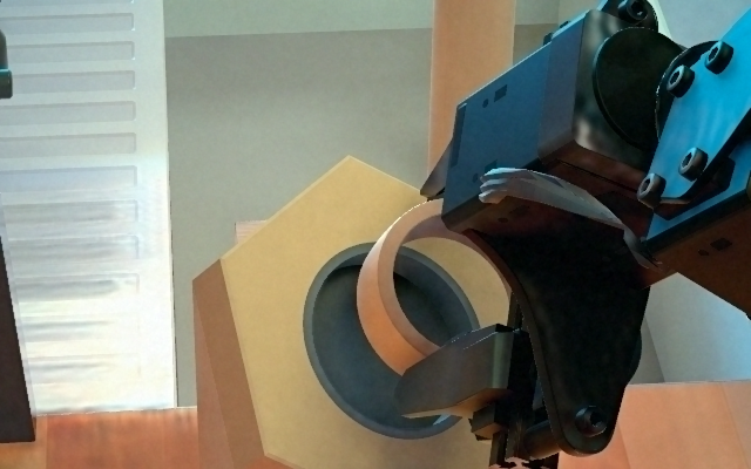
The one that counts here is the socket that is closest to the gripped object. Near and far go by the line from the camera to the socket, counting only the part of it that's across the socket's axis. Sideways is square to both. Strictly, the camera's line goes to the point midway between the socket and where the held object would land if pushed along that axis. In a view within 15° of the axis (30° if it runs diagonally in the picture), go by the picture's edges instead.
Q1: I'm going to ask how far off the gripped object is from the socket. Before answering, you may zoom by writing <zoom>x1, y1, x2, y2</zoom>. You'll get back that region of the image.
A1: <zoom>210, 89, 590, 469</zoom>
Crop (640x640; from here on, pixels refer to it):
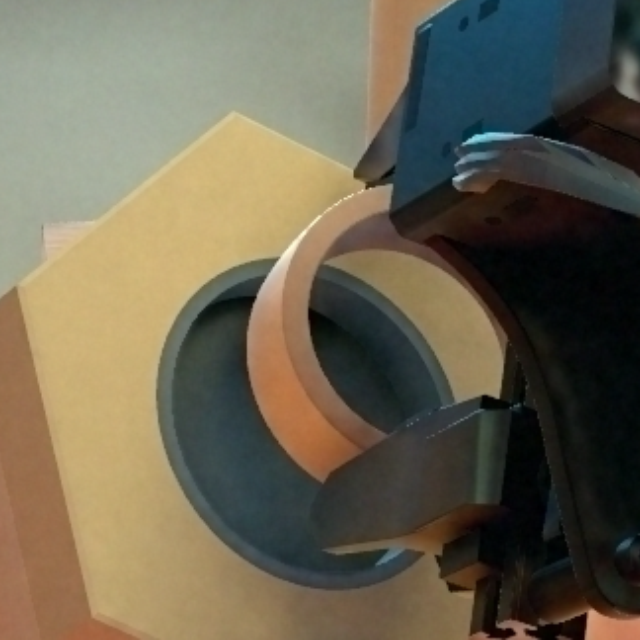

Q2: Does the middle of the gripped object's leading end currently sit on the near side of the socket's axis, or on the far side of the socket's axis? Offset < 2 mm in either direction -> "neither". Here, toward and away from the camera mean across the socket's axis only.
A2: far side

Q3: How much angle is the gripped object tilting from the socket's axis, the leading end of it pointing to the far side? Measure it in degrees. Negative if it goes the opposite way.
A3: 9

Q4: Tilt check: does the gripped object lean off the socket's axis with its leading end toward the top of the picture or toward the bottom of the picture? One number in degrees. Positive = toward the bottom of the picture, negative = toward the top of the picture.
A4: 5

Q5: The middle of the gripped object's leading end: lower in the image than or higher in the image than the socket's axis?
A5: higher
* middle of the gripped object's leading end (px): [389, 365]
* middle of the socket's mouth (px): [312, 421]
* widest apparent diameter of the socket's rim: 315 px
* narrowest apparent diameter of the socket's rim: 258 px
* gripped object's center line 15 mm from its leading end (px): [428, 327]
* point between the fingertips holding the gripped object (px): [393, 363]
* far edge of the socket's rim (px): [418, 352]
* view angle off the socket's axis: 35°
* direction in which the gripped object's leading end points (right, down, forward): [-0.31, 0.35, 0.88]
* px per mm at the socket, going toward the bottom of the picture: 7.5
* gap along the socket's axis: 9.5 mm
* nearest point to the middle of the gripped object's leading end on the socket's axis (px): [347, 399]
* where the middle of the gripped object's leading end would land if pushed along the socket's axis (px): [354, 387]
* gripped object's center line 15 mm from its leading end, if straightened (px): [447, 327]
